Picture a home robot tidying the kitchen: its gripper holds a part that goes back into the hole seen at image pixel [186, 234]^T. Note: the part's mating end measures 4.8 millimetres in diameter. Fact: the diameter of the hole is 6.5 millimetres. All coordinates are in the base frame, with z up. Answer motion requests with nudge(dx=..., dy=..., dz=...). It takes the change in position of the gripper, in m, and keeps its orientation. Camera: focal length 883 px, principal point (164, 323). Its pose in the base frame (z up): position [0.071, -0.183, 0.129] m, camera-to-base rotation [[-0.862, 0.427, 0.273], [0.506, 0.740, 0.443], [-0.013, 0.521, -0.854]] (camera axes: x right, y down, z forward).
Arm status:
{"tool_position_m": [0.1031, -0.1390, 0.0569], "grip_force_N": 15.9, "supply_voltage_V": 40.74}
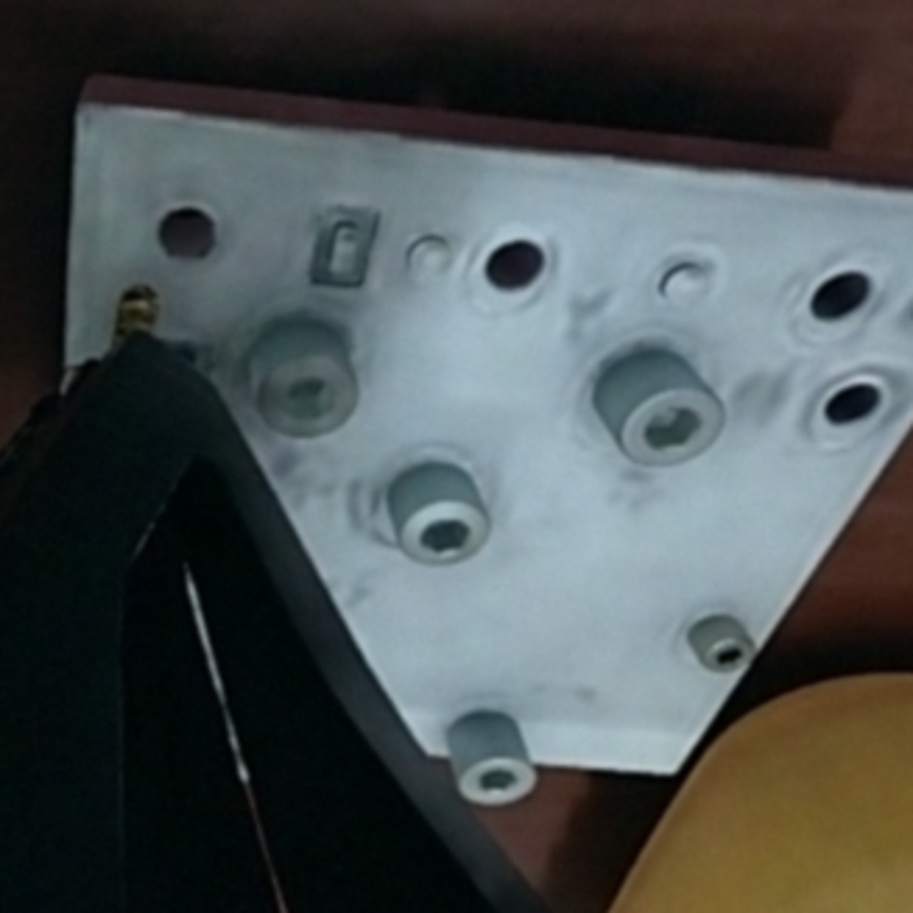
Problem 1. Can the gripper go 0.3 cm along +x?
nudge(dx=0.0030, dy=0.0000, dz=0.0000)

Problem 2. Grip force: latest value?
15.9 N

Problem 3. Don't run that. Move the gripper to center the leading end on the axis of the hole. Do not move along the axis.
nudge(dx=-0.0088, dy=-0.0040, dz=0.0000)
